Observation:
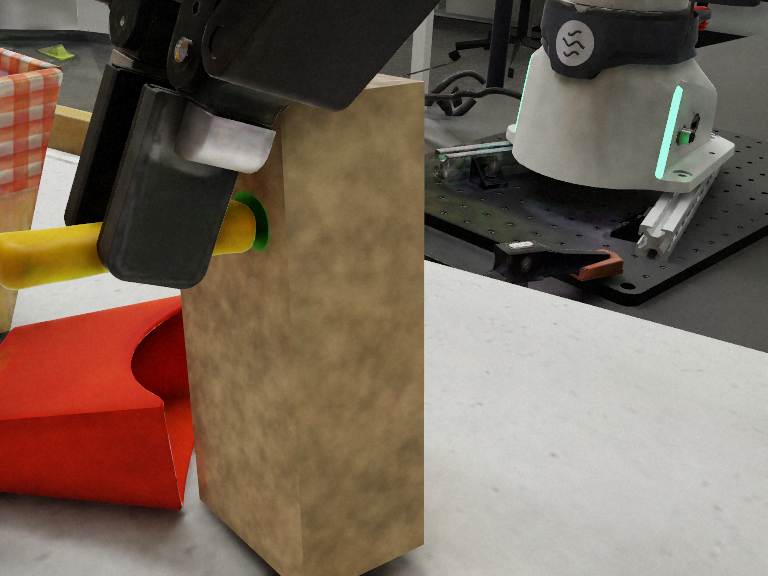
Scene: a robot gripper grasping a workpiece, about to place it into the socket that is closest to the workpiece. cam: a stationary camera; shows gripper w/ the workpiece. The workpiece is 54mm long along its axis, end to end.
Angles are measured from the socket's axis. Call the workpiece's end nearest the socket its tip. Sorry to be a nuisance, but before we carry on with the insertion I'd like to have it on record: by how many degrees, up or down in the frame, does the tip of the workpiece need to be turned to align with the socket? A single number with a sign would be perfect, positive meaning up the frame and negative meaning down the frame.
+2.8°

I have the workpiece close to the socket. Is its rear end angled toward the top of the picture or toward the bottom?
Top

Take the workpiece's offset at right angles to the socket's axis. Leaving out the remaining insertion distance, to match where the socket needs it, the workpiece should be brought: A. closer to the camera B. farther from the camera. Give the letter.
B
